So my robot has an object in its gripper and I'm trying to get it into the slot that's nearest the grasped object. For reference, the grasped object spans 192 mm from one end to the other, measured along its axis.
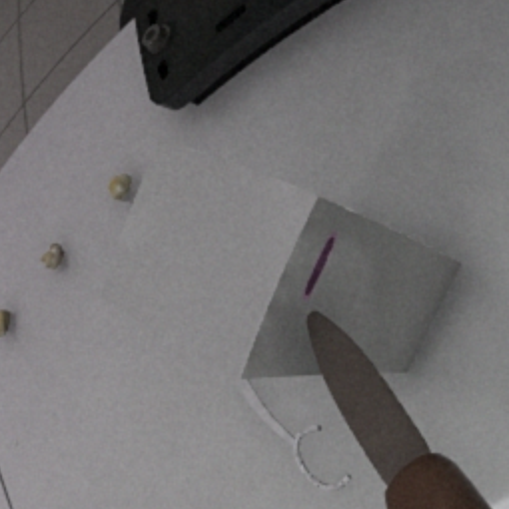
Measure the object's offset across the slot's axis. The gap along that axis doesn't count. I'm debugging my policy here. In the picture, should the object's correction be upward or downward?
Upward
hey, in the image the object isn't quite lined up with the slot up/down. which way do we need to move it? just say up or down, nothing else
up
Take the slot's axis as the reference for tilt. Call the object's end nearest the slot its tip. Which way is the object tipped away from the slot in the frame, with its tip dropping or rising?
rising
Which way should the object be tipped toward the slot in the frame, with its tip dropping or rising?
dropping
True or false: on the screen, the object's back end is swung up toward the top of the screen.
False
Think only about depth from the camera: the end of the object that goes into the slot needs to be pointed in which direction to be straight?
Toward the camera
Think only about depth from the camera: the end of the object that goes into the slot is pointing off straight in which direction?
Away from the camera
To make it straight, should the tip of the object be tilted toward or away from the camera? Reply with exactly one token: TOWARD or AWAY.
TOWARD
